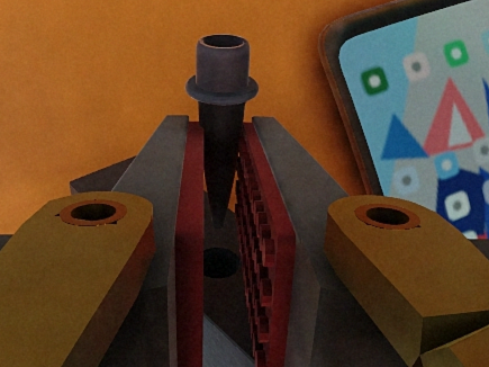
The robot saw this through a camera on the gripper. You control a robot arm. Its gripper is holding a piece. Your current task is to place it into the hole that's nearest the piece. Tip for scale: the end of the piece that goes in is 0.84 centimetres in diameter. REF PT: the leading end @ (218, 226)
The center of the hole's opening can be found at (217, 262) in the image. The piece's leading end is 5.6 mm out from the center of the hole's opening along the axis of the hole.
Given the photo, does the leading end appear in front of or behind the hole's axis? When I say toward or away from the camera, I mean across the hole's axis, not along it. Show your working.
Leading end at (218, 226), hole at (217, 262)
Gap along the axis ≈ 5.6 mm
Pushed straight in, it lands at (217, 246)
Its miss has a component of 16.5 px away from the viewer
Scale that way ≈ 3.0 px/mm
Offset = 16.5 / 3.0 = 5.5 mm
=> behind
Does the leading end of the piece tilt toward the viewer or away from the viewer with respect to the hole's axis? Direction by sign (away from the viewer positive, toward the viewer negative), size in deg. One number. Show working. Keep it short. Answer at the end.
Leading end at (218, 226)
30 mm back along its center line: (221, 99)
If it were straight, that would be at (221, 101)
The difference has a component of 1.3 px away from the viewer
At about 2.25 px/mm, that's 1.3 / 2.25 = 0.6 mm
Its back end leans asin(0.6 / 30) = 1° that way, so its leading end points toward the viewer
=> -1
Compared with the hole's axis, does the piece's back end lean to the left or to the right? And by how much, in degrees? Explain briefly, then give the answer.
Leading end at (218, 226)
30 mm back along its center line: (221, 99)
If it were straight, that would be at (221, 101)
The difference has a component of 0.3 px to the right
At about 5.33 px/mm, that's 0.3 / 5.33 = 0.1 mm
Its back end leans asin(0.1 / 30) = 0° that way
=> 0°
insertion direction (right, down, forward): [-0.01, 0.77, 0.63]
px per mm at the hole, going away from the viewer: 3.1
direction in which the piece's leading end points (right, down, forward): [-0.01, 0.79, 0.62]
